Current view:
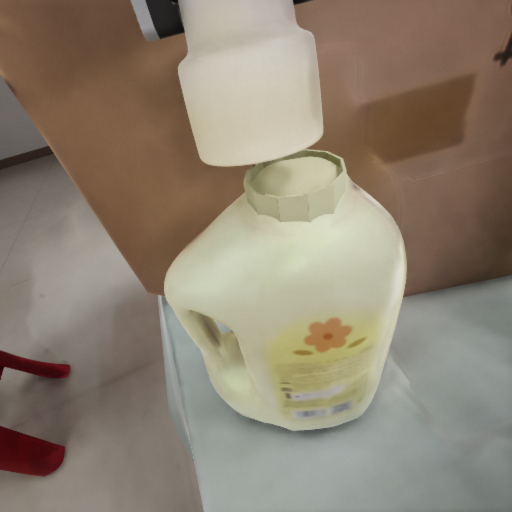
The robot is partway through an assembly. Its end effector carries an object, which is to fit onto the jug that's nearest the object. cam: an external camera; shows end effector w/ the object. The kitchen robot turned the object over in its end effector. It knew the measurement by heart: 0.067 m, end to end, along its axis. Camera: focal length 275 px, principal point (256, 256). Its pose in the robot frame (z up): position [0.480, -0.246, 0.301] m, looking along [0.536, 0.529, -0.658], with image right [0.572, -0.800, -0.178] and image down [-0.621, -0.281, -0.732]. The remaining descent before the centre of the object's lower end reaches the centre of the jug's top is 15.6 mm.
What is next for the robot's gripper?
Swing the object's top 6 deg closer to the camera, pivoting on its bottom. Move the object 14 mm right. Then push it straight on.
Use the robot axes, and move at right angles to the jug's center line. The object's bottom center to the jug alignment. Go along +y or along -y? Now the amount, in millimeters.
-y, 11 mm
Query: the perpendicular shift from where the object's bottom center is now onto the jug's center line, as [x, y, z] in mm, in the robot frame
[8.4, -11.1, 0.0]
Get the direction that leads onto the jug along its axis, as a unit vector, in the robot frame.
[0.00, 0.00, -1.00]
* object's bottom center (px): (260, 145)
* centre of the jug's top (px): (293, 170)
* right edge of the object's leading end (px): (322, 132)
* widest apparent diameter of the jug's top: 103 px
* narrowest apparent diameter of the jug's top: 46 px
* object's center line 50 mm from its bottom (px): (235, 4)
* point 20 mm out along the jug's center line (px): (289, 129)
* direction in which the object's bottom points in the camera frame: [0.19, 0.80, 0.57]
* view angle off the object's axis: 76 deg
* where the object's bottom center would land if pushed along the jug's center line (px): (265, 175)
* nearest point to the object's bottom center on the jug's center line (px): (290, 139)
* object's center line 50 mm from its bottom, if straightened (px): (236, 3)
